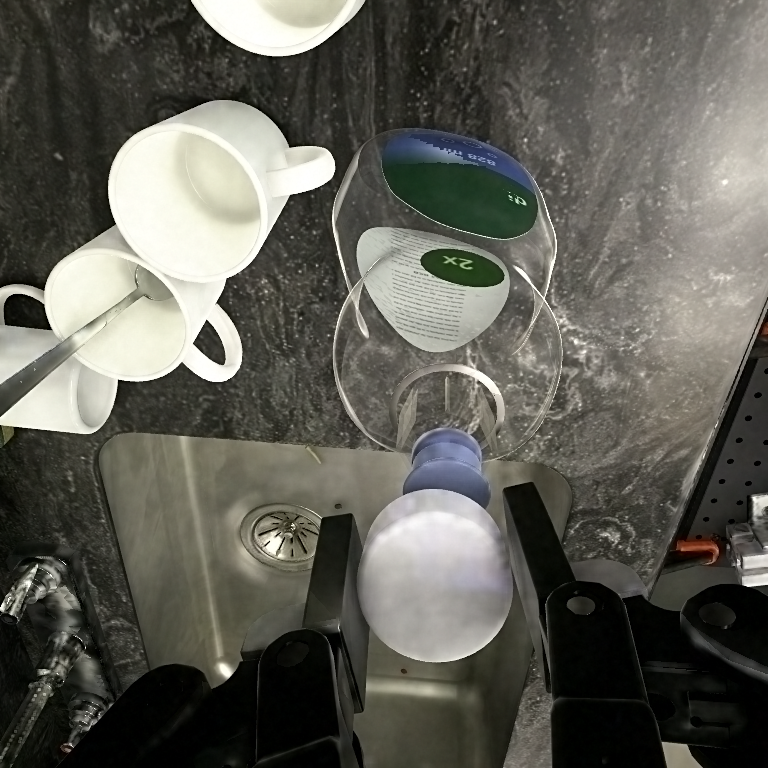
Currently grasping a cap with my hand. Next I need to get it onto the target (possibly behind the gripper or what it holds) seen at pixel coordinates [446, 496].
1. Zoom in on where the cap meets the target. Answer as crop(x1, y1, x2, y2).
crop(310, 450, 610, 750)
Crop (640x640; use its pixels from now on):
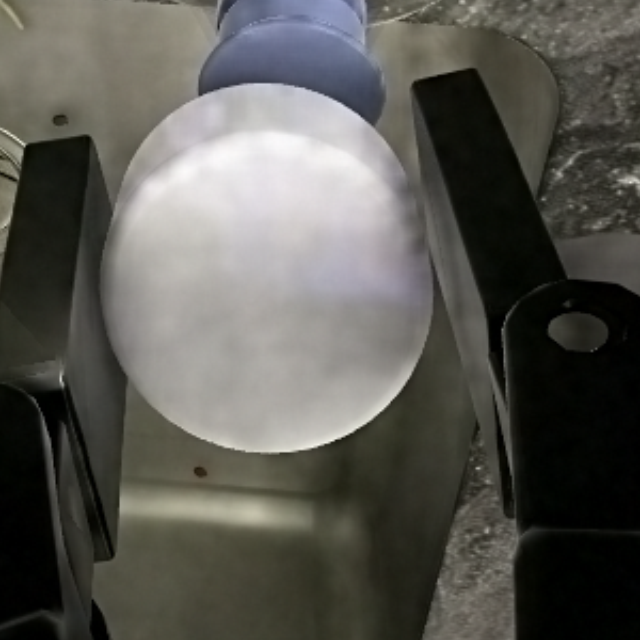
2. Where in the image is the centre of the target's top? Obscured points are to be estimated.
(291, 98)
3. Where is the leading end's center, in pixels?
(265, 229)
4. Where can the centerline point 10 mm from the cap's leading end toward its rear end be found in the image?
(264, 266)
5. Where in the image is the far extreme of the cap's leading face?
(266, 375)
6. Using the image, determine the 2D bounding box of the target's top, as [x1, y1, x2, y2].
[196, 24, 387, 167]
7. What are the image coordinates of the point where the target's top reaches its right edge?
(387, 99)
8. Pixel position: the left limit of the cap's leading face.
(115, 227)
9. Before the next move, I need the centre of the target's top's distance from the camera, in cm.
15.3 cm
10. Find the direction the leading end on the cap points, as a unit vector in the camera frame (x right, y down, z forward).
[0.08, -0.09, 0.99]
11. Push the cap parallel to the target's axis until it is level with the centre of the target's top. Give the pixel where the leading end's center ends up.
(265, 151)
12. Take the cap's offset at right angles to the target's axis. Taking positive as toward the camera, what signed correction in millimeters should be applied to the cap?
+8.0 mm
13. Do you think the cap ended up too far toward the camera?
No
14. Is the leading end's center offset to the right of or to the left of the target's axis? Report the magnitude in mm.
2.9 mm left
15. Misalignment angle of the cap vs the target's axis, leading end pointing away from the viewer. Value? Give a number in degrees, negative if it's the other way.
27
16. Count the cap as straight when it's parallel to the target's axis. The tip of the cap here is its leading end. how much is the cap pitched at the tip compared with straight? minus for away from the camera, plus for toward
-27°
